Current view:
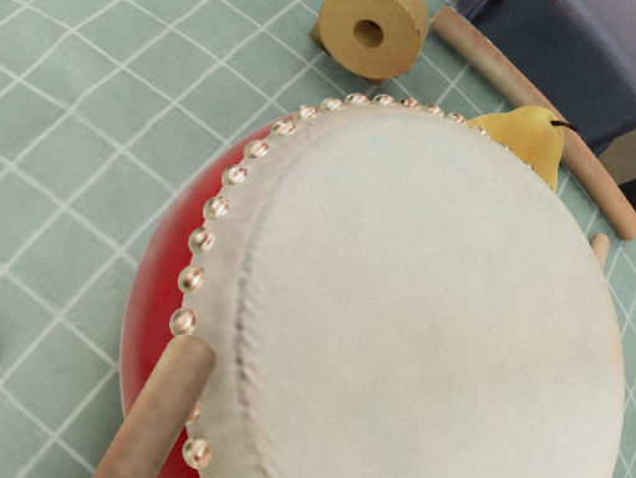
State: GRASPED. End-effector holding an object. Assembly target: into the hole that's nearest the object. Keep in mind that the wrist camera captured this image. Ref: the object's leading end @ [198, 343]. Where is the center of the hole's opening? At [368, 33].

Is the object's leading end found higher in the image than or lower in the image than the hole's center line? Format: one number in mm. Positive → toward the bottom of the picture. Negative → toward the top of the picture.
0.7
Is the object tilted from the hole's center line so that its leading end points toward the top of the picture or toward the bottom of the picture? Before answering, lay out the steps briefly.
Leading end at [198, 343]
30 mm back along its center line: [149, 431]
If it were straight, that would be at [147, 424]
The difference has a component of 6.6 px toward the bottom of the picture
At about 1.34 px/mm, that's 6.6 / 1.34 = 4.9 mm
Its rear end leans asin(4.9 / 30) = 9° that way, so its leading end points toward the top of the picture
Answer: up
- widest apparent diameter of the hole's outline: 33 px
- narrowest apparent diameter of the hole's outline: 26 px
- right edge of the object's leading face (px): [218, 354]
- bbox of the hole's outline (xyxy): [353, 19, 383, 47]
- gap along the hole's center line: 242.6 mm
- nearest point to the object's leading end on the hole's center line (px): [174, 328]
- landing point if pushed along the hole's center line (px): [381, 41]
